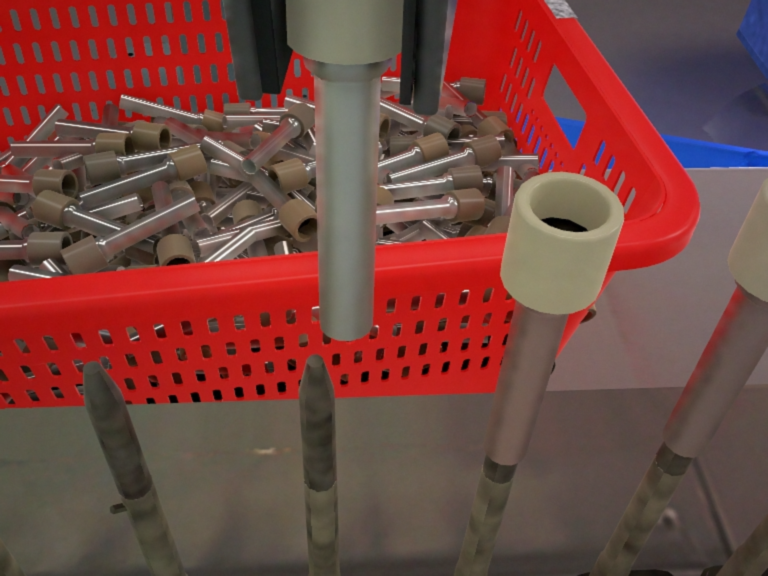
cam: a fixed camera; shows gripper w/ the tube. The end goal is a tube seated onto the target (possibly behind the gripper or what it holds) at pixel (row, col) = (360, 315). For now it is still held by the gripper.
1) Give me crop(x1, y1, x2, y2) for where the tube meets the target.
crop(210, 220, 430, 440)
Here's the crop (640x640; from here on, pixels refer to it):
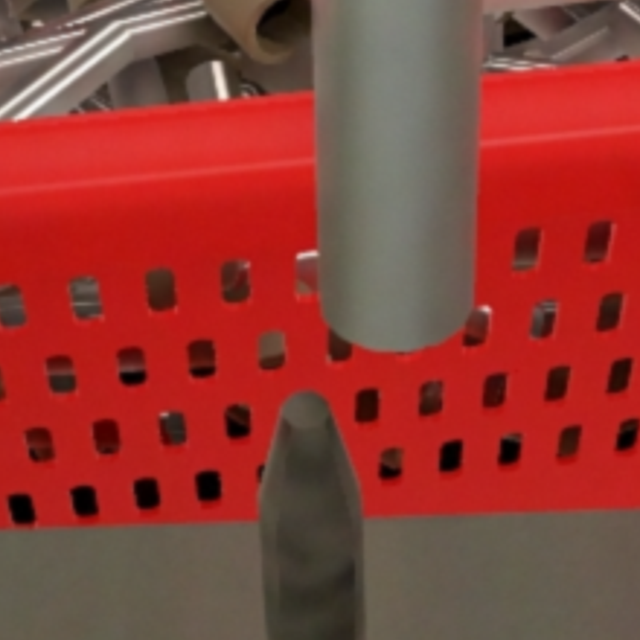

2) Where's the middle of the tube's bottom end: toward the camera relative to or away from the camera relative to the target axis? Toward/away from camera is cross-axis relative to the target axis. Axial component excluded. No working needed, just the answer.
Away

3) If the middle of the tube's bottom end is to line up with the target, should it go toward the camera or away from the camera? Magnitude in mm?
3 mm toward

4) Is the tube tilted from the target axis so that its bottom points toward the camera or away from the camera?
Toward

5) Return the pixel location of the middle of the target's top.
(306, 409)

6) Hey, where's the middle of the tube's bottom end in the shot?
(396, 300)

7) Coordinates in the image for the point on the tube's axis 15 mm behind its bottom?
(396, 147)

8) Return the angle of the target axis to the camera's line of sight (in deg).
39

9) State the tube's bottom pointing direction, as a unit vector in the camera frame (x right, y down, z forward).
[-0.03, 0.79, 0.62]

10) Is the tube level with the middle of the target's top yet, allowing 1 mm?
No

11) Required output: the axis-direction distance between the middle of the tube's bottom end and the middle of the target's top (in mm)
10

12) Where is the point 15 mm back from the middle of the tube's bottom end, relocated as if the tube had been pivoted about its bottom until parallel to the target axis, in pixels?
(396, 165)

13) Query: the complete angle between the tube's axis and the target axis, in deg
8
